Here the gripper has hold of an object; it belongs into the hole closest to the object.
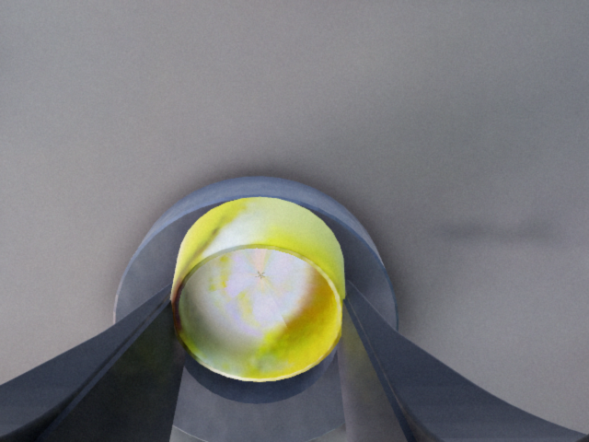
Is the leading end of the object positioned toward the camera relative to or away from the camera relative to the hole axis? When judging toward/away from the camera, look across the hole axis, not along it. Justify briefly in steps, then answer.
Leading end at (261, 268), hole at (256, 333)
Gap along the axis ≈ 5.2 mm
Pushed straight in, it lands at (261, 260)
Its miss has a component of 72.9 px toward the camera
Scale that way ≈ 3.69 px/mm
Offset = 72.9 / 3.69 = 19.8 mm
Final answer: Toward
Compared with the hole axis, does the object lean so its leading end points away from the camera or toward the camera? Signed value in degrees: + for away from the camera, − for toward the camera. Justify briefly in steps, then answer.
If it were straight, the object would be seen about 23° from end-on
It's seen about 34° from end-on
Its rear end leans 34 - 23 = 11° away from the camera, so its leading end points toward the camera
Final answer: -11
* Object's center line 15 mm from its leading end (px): (258, 308)
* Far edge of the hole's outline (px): (251, 403)
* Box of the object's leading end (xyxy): [178, 195, 343, 332]
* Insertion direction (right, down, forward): [-0.02, -0.31, 0.95]
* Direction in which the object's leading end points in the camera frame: [-0.01, -0.49, 0.87]
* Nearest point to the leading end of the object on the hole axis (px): (255, 343)
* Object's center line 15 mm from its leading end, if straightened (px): (259, 296)
